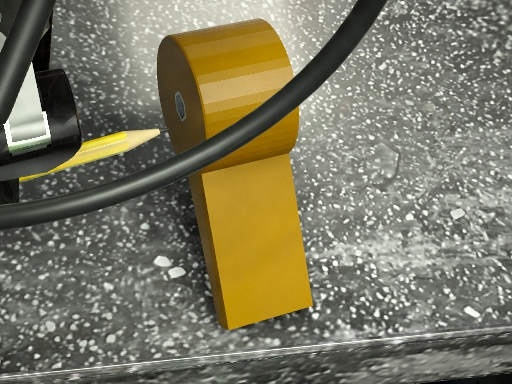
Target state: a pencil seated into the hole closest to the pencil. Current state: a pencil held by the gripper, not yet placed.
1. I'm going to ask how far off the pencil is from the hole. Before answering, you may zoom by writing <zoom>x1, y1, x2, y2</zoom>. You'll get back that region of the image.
<zoom>70, 40, 230, 200</zoom>
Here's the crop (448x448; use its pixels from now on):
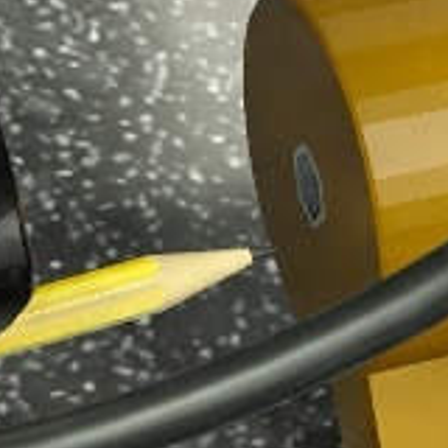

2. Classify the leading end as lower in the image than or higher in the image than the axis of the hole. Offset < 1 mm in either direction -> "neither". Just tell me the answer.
Lower

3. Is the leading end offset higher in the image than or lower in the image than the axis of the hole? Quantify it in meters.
Lower, 0.0068 m

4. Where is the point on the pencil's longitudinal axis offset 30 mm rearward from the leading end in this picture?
(44, 315)

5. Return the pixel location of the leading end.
(276, 248)

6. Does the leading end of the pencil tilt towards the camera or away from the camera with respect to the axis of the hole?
Towards

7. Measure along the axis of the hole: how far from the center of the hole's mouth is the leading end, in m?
0.0059 m

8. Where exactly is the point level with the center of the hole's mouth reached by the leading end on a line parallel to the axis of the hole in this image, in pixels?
(320, 238)

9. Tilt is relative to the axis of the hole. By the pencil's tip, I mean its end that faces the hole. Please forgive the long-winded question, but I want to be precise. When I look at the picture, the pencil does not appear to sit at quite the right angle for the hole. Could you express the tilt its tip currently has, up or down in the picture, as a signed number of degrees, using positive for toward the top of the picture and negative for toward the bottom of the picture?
+3.5°

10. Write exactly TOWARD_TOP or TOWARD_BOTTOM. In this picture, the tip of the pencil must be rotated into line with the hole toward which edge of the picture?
TOWARD_BOTTOM

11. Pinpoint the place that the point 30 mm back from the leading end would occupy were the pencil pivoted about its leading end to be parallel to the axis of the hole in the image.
(44, 300)

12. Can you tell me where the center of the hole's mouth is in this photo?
(308, 186)
